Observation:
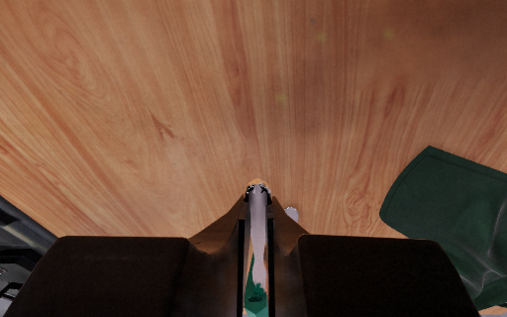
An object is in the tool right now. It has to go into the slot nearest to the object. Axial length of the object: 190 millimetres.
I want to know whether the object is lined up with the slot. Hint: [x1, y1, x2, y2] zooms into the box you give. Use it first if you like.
[230, 217, 330, 317]
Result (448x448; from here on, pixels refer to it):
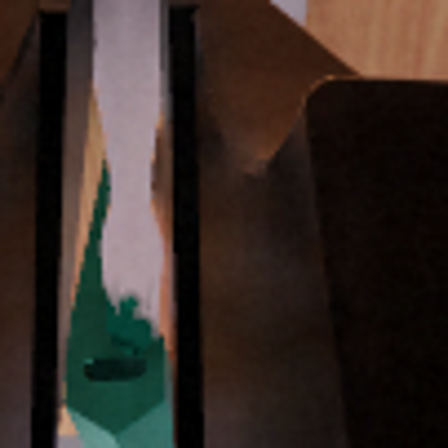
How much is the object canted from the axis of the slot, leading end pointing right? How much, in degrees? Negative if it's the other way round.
-4
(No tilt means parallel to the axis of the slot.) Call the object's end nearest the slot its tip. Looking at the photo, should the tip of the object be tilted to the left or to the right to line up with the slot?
To the right.
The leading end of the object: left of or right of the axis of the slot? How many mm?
right, 5.4 mm
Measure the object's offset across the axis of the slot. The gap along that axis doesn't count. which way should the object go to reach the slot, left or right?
left
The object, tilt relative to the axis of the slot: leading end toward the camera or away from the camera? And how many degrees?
away, 4 degrees
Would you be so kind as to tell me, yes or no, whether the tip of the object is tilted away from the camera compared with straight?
Yes
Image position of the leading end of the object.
(133, 353)
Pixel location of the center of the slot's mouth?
(114, 369)
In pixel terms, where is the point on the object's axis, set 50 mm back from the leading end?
(133, 281)
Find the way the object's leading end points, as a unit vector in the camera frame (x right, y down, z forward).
[0.02, 0.70, 0.71]
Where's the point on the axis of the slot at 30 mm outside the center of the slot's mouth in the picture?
(99, 324)
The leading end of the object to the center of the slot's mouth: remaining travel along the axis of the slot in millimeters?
Unclear from this far: about 0 to 19 mm. A closer look would help.
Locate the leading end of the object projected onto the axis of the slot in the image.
(112, 364)
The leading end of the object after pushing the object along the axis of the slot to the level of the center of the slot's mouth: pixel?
(135, 358)
